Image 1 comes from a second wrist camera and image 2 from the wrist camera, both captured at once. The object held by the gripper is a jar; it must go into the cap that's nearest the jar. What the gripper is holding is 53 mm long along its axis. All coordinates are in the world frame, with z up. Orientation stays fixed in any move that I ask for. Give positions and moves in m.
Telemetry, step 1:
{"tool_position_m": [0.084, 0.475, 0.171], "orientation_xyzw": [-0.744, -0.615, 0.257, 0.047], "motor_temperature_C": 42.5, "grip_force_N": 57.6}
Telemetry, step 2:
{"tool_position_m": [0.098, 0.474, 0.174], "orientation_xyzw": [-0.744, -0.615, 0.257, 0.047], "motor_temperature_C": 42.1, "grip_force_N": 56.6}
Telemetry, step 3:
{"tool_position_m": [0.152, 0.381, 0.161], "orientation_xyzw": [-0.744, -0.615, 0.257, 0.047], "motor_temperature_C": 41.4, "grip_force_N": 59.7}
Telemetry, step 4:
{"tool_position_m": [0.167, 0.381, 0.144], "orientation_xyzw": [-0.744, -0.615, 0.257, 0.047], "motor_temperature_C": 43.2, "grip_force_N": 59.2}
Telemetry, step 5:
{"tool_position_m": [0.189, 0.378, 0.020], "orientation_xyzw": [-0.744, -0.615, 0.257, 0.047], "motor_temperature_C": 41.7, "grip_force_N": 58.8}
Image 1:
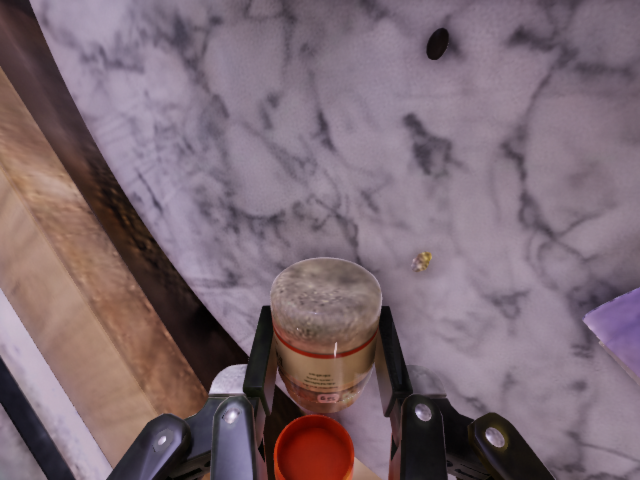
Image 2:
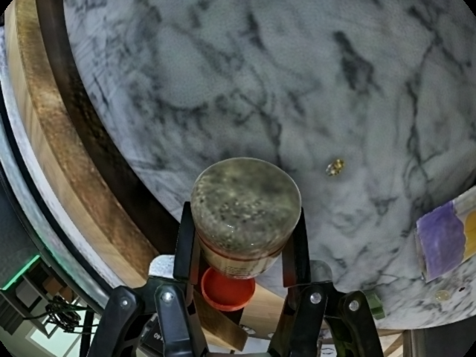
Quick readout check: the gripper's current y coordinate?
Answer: 0.378 m

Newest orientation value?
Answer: [-0.744, -0.615, 0.257, 0.047]

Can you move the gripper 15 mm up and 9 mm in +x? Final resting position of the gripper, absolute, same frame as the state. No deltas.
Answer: [0.198, 0.378, 0.035]

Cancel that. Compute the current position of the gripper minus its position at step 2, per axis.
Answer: [0.091, -0.096, -0.154]
